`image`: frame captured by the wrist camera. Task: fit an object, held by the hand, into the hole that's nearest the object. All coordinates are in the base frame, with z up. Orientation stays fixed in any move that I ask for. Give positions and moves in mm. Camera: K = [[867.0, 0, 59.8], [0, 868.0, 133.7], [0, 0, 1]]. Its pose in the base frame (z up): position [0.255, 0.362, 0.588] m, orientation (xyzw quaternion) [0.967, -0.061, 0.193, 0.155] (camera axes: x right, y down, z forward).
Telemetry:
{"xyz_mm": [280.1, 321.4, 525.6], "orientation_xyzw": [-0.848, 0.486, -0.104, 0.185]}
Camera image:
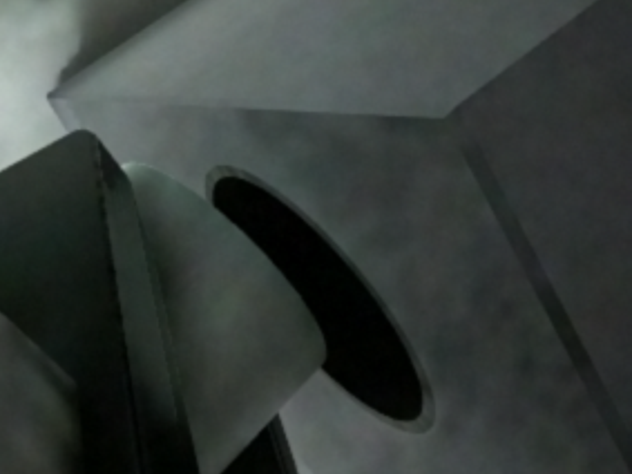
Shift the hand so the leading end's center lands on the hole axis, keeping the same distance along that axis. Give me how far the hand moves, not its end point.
[2.1, -4.6, 4.2]
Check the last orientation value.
[-0.848, 0.486, -0.104, 0.185]
